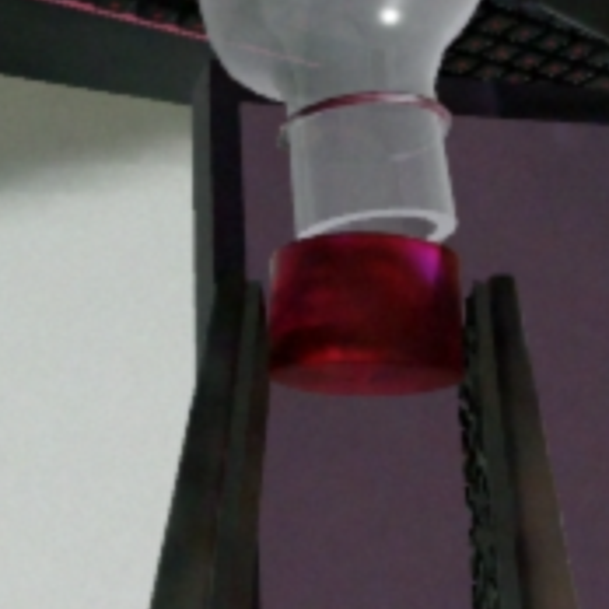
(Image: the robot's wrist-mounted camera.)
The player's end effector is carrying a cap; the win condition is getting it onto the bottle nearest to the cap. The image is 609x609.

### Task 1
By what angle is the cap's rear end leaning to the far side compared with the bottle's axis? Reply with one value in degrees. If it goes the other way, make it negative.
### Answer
-2
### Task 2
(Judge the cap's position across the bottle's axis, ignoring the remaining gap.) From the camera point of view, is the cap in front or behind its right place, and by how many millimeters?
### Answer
Behind, 5.2 mm
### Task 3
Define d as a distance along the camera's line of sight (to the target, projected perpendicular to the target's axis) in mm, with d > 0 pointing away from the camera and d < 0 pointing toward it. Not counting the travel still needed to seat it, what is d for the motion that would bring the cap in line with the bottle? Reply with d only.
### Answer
-5.2
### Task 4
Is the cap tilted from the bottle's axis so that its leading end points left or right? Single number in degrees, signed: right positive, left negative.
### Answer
6
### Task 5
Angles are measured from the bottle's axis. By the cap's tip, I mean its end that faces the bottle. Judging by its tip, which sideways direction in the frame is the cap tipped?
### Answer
Right
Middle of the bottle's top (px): (376, 234)
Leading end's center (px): (364, 261)
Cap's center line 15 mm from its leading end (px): (364, 361)
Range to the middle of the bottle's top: 14.1 cm
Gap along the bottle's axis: 2.6 mm
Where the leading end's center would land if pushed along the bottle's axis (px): (362, 245)
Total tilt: 6°
